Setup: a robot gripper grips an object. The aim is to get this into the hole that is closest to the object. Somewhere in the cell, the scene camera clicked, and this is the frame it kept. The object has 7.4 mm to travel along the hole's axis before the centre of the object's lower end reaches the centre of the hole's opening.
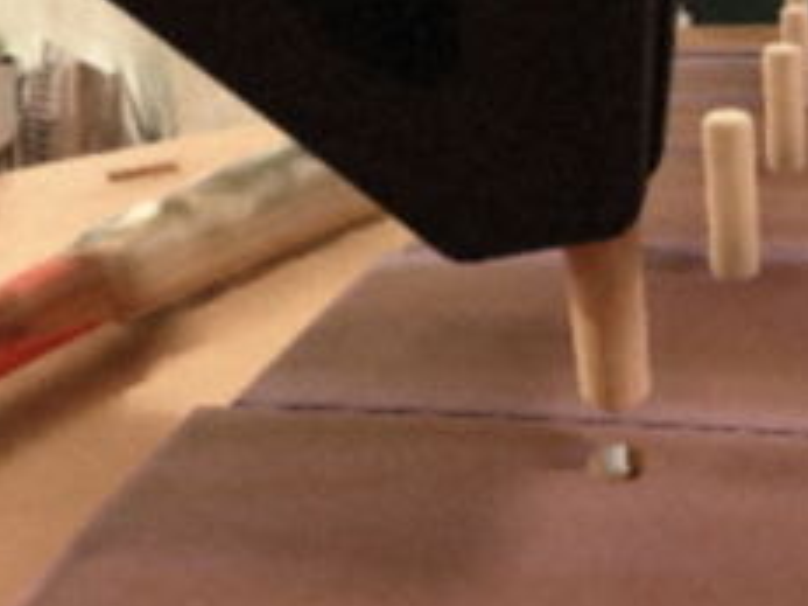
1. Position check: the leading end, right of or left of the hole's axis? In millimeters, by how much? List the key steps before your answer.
Leading end at (615, 392), hole at (618, 463)
Gap along the axis ≈ 7.4 mm
Pushed straight in, it lands at (624, 465)
Its miss has a component of 5.5 px right
Scale that way ≈ 11.57 px/mm
Offset = 5.5 / 11.57 = 0.5 mm
So: right, 0.5 mm
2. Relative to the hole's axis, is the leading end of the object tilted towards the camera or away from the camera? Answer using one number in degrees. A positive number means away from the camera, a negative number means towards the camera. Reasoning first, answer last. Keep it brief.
Leading end at (615, 392)
10 mm back along its center line: (606, 294)
If it were straight, that would be at (603, 281)
The difference has a component of 10.9 px towards the camera
At about 5.52 px/mm, that's 10.9 / 5.52 = 2.0 mm
Its upper end leans asin(2.0 / 10) = 12° that way, so its leading end points away from the camera
So: 12
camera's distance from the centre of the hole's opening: 8.3 cm
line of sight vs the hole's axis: 55 degrees
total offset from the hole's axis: 0.7 mm
